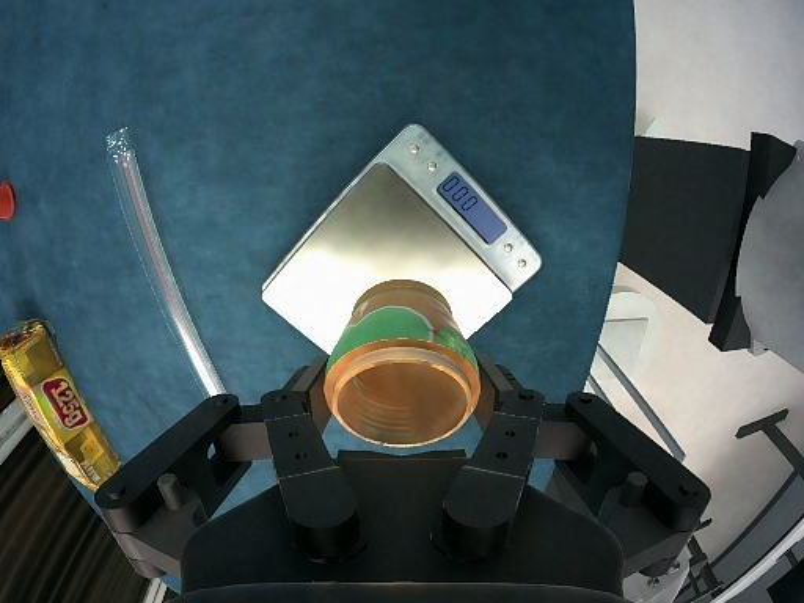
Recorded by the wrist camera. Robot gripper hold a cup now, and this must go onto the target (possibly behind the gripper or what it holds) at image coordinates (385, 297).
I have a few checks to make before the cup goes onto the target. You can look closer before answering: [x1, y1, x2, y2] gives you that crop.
[150, 133, 620, 603]
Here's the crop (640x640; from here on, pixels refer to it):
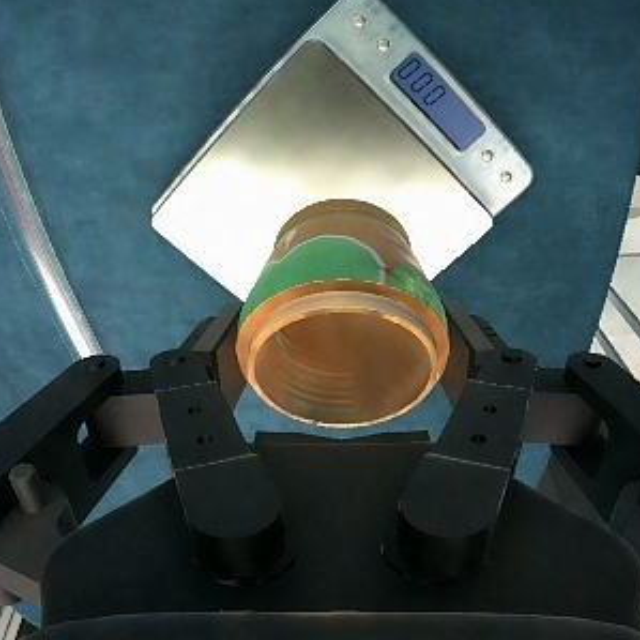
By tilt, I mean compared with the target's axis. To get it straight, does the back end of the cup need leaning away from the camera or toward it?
Toward the camera
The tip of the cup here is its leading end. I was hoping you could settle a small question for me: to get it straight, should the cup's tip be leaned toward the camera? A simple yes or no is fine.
No
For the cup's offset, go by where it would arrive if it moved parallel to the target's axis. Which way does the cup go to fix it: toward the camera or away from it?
Toward the camera, 3.8 mm.
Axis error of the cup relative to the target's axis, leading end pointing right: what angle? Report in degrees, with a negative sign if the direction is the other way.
0
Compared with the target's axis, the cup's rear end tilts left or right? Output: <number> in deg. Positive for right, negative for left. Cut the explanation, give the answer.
0
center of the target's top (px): [320, 222]
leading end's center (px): [342, 257]
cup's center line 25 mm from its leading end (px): [342, 307]
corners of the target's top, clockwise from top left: [313, 32], [500, 223], [327, 366], [144, 223]
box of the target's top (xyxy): [144, 32, 500, 366]
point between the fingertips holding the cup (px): [343, 333]
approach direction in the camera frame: [-0.01, -0.42, 0.91]
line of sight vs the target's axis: 24°
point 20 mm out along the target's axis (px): [318, 247]
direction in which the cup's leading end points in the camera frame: [0.00, -0.56, 0.83]
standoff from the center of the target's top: 19.9 mm
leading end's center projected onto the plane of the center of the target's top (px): [341, 232]
